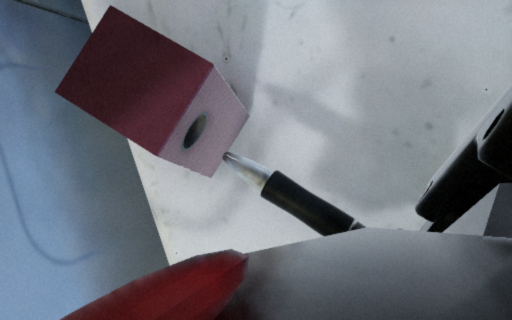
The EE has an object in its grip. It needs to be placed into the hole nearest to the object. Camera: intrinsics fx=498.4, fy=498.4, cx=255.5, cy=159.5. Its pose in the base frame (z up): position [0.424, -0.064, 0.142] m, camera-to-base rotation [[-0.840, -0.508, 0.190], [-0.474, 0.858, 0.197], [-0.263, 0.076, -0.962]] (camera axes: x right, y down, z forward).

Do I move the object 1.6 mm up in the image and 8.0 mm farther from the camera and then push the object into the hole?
No. That move goes the wrong way. Move the object 1.6 mm up in the image and 8.0 mm closer to the camera. Then guide it straight in.
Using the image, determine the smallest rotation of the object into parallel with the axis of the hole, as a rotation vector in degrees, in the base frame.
[0, 0, 1]
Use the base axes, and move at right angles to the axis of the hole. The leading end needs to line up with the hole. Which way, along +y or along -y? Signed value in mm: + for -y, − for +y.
3.3
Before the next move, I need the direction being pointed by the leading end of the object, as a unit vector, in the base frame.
[1.00, -0.01, 0.00]
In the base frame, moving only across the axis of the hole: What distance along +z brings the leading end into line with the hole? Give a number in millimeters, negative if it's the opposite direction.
7.4
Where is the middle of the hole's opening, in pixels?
(195, 131)
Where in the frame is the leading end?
(224, 154)
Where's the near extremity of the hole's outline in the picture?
(189, 128)
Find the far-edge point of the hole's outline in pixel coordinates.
(200, 134)
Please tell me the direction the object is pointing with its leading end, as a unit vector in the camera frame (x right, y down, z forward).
[-0.84, -0.52, 0.18]
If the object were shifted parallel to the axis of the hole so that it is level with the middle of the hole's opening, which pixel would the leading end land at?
(198, 139)
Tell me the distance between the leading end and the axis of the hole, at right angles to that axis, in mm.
8.1
